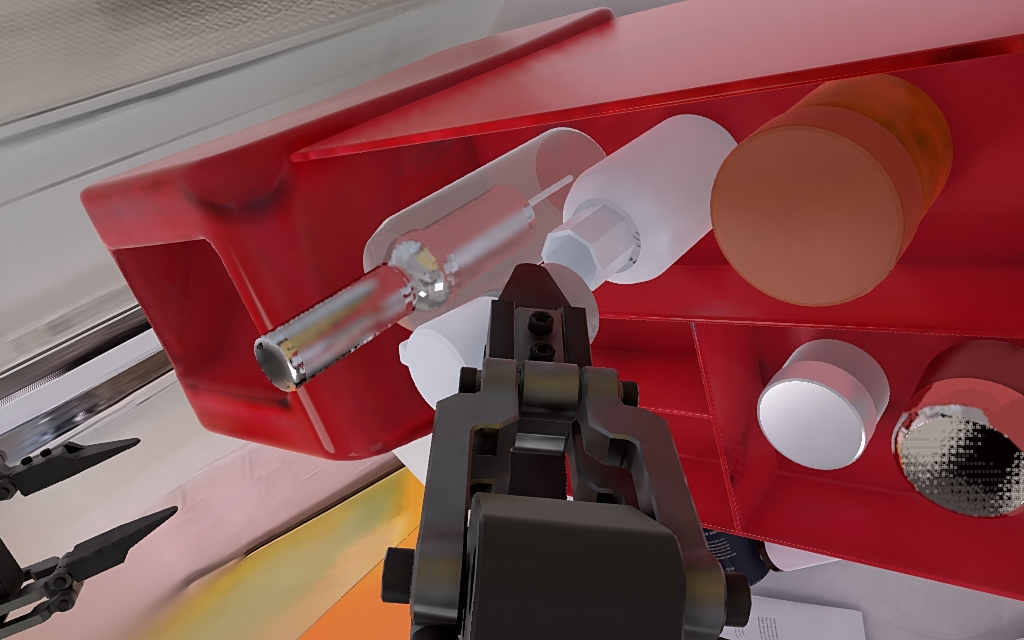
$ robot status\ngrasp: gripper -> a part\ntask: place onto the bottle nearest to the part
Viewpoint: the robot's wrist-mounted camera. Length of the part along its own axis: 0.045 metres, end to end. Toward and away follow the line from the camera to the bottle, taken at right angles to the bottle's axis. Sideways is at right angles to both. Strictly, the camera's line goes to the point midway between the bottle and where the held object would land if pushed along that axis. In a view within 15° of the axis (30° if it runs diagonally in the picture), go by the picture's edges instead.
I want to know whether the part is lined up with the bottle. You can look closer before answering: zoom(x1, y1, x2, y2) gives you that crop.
zoom(390, 140, 710, 460)
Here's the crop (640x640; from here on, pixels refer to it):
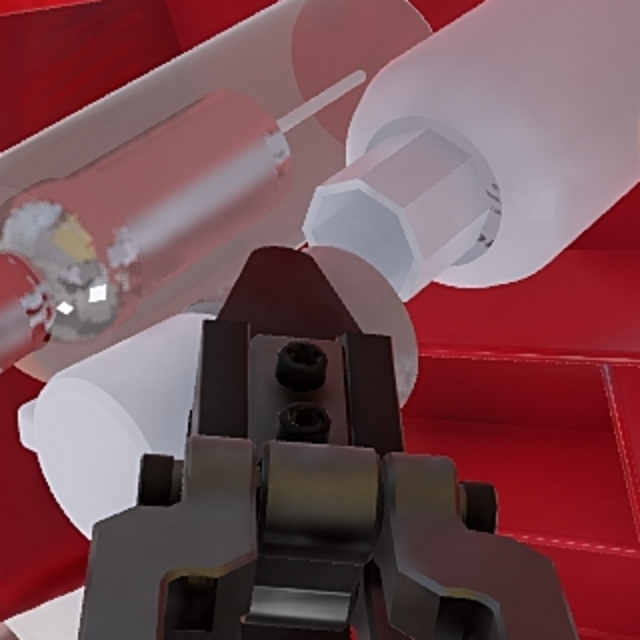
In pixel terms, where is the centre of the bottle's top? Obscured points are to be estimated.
[361, 244]
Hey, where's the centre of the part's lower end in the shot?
[347, 332]
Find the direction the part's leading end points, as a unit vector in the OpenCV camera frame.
[0.69, -0.37, 0.63]
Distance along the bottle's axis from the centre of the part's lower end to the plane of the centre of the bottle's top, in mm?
15.6 mm
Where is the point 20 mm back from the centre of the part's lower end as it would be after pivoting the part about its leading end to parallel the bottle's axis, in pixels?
[257, 405]
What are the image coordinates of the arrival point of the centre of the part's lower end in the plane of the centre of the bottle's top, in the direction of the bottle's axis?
[409, 281]
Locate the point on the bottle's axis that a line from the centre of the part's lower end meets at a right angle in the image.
[297, 292]
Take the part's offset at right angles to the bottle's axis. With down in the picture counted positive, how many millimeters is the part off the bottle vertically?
8.2 mm
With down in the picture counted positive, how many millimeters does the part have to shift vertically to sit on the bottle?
-8.2 mm
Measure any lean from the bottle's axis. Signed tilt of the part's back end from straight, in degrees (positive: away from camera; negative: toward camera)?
+1.5°
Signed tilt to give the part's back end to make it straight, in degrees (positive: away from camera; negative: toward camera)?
-1.5°
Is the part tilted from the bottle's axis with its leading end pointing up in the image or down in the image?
down
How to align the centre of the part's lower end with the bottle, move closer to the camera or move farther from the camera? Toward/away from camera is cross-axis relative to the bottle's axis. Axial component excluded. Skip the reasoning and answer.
farther
